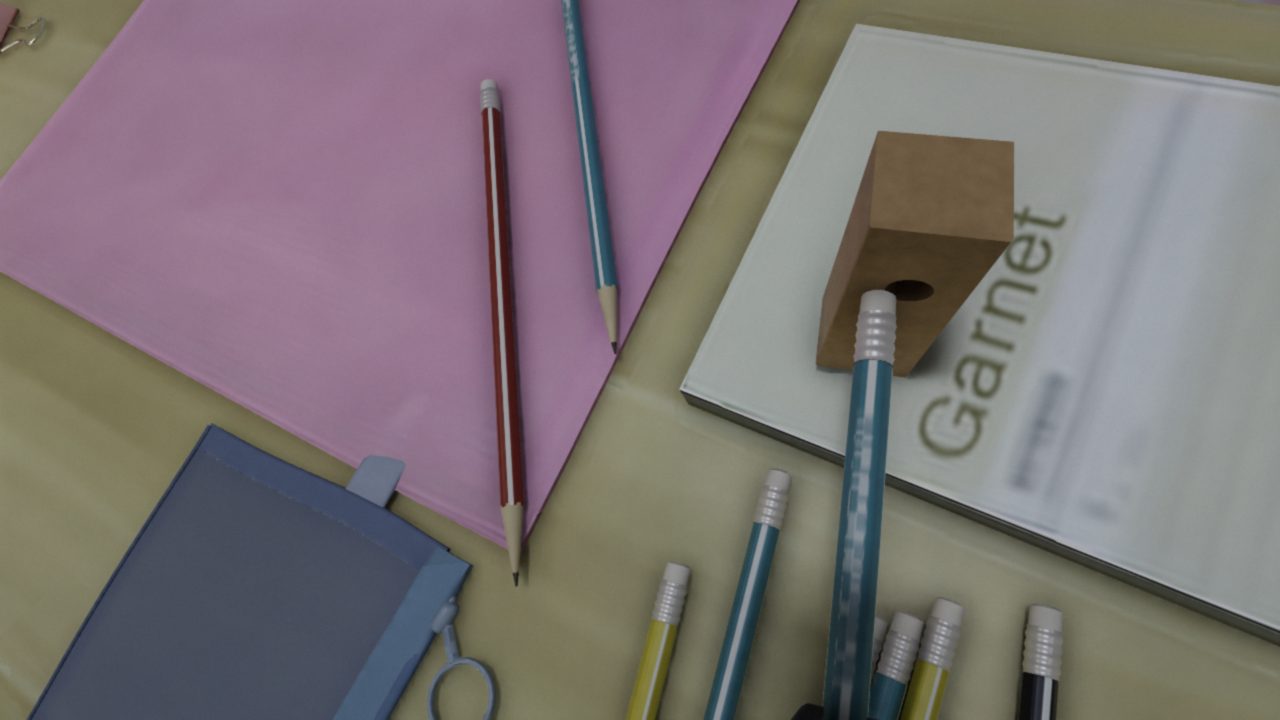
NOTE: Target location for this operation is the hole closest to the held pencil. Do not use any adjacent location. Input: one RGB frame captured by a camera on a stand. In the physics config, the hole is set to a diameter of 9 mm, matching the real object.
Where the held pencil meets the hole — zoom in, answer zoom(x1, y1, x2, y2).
zoom(790, 260, 990, 460)
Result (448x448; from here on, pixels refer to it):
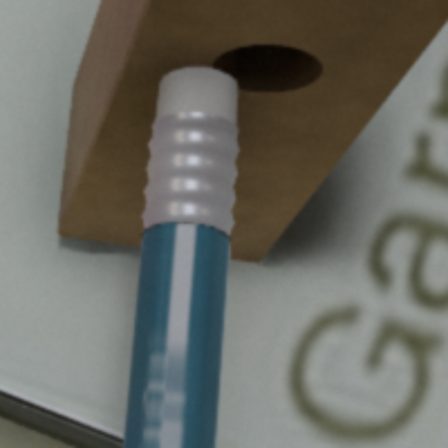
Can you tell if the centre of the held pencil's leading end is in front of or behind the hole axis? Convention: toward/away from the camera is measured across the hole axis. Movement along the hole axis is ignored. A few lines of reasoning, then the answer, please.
Leading end at (199, 78), hole at (266, 69)
Gap along the axis ≈ 0.5 mm
Pushed straight in, it lands at (199, 73)
Its miss has a component of 6.6 px away from the viewer
Scale that way ≈ 5.25 px/mm
Offset = 6.6 / 5.25 = 1.3 mm
Answer: behind
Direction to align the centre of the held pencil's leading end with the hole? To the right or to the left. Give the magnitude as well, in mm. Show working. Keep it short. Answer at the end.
Leading end at (199, 78), hole at (266, 69)
Gap along the axis ≈ 0.5 mm
Pushed straight in, it lands at (199, 73)
Its miss has a component of 66.5 px to the left
Scale that way ≈ 12.1 px/mm
Offset = 66.5 / 12.1 = 5.5 mm
Answer: right, 5.5 mm
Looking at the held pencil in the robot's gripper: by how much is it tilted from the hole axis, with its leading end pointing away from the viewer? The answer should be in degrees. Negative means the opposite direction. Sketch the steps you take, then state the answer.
If it were straight, the held pencil would be seen about 63° from end-on
It's seen about 63° from end-on
Its rear end leans 63 - 63 = 0°
Answer: 0
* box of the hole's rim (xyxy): [212, 44, 322, 92]
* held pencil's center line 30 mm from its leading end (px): (172, 404)
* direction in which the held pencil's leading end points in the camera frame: [0.19, -0.93, 0.33]
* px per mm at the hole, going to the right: 12.3
